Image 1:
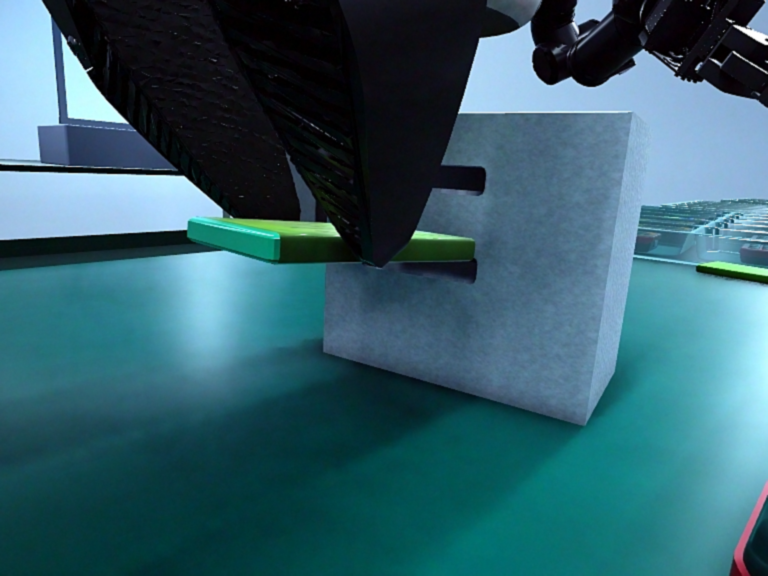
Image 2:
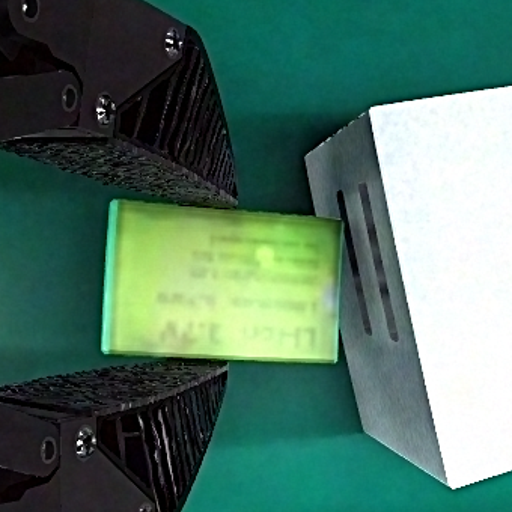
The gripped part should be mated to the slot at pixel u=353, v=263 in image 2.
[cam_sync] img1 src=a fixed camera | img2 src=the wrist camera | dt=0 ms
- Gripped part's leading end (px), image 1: (423, 241)
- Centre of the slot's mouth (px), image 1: (415, 262)
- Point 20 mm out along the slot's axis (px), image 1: (377, 271)
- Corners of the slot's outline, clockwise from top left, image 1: (361, 241), (478, 257), (475, 285), (360, 265)
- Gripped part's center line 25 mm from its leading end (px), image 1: (349, 240)
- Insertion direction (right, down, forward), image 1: [0.53, -0.16, 0.83]
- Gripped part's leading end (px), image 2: (338, 291)
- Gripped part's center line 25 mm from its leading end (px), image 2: (236, 285)
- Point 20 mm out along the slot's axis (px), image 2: (276, 280)
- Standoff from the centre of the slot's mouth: 7 mm
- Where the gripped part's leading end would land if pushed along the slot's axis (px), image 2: (365, 285)
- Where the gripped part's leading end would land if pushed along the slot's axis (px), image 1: (435, 239)
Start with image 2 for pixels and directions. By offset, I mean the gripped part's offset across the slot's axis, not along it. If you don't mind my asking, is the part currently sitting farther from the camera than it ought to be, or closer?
closer
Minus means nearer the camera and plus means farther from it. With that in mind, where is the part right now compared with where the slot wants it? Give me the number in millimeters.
-7 mm
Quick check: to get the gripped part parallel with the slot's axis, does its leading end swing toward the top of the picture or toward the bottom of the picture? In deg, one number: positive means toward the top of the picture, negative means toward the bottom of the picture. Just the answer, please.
15
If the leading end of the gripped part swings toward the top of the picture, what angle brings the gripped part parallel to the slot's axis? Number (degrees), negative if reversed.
15
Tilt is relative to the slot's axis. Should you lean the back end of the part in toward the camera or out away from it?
away
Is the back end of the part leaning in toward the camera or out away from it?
toward
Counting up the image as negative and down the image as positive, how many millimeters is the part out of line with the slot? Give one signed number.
+6 mm
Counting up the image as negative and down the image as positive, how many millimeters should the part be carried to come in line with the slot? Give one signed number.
-6 mm
